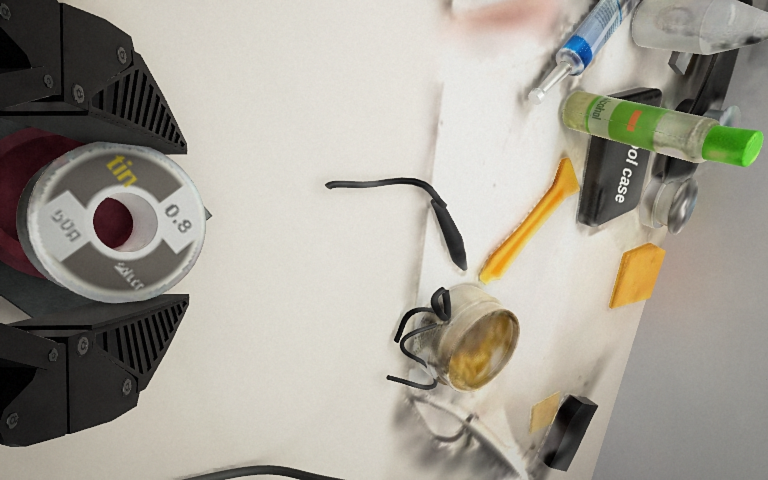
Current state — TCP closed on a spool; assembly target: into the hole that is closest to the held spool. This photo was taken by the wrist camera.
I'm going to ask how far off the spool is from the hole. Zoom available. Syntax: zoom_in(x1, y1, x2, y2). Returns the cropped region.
zoom_in(0, 60, 370, 430)
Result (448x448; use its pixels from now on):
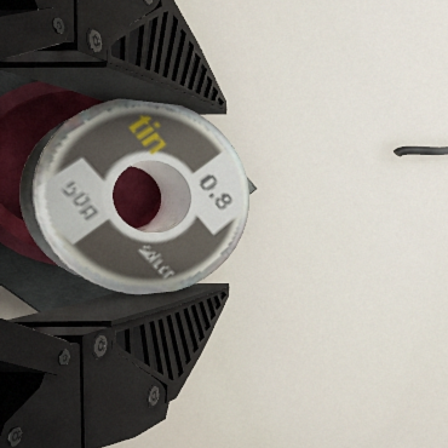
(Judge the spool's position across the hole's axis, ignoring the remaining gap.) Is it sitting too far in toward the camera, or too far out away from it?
Too far out away from it
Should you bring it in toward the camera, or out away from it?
In toward the camera
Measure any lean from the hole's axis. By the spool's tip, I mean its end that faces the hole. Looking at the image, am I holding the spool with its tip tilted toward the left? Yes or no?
Yes
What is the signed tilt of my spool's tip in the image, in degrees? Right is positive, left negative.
-11°
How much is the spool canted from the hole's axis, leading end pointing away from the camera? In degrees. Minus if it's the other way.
17
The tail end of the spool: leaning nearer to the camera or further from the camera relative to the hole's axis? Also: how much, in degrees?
17 degrees nearer
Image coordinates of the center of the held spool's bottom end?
[126, 197]
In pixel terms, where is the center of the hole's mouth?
[86, 177]
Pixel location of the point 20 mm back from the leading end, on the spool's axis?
[143, 198]
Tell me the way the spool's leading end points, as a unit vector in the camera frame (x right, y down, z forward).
[-0.67, -0.04, 0.74]
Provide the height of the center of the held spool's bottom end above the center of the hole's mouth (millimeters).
16
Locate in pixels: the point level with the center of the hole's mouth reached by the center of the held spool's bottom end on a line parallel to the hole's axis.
[121, 182]
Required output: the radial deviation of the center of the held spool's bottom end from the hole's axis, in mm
10
